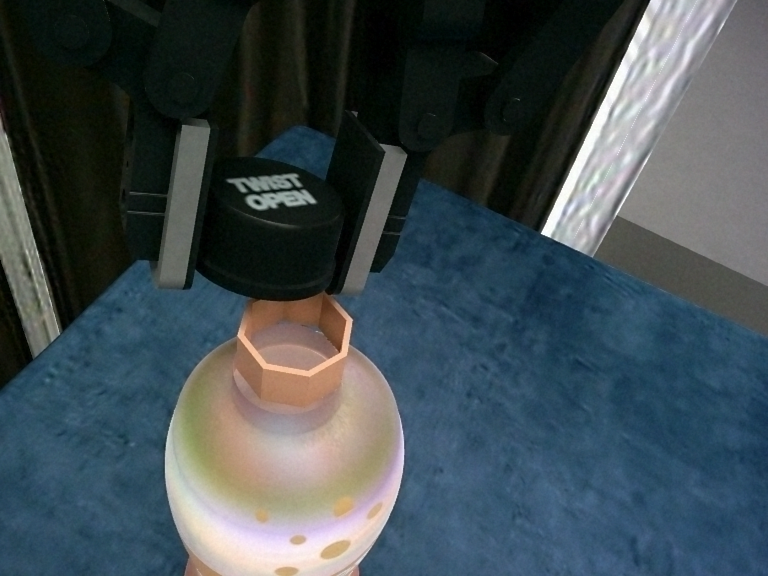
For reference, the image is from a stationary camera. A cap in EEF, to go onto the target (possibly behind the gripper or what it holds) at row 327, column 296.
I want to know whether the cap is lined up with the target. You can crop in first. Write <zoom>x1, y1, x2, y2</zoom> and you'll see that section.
<zoom>140, 140, 440, 440</zoom>
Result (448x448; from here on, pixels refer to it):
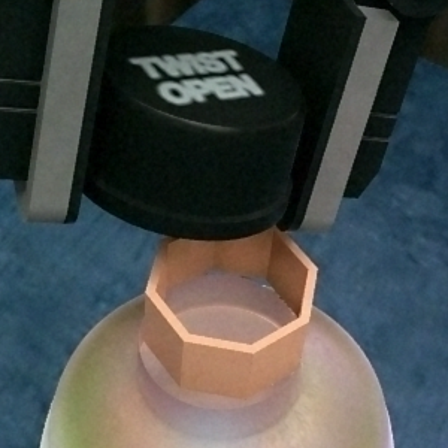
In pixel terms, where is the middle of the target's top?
(233, 279)
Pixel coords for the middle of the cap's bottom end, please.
(180, 175)
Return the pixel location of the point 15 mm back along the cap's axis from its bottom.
(201, 86)
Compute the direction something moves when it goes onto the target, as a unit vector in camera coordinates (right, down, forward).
[-0.17, 0.63, 0.76]
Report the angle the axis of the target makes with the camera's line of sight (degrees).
37°
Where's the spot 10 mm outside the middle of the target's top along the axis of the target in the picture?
(239, 240)
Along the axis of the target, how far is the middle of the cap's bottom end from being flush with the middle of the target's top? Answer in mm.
16.9 mm
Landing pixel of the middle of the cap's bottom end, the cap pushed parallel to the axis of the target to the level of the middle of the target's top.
(175, 246)
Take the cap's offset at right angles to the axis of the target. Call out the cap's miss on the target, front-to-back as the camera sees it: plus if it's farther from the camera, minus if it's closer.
+5.7 mm
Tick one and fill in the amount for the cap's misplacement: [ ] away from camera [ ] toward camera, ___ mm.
Away from camera, 5.7 mm
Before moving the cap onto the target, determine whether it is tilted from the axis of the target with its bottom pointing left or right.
Left
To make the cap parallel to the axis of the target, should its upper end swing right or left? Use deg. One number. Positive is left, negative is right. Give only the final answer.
8
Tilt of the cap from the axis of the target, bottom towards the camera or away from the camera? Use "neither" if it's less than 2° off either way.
Towards
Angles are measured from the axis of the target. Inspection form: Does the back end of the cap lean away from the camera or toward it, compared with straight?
The back end leans 17° away from the camera.
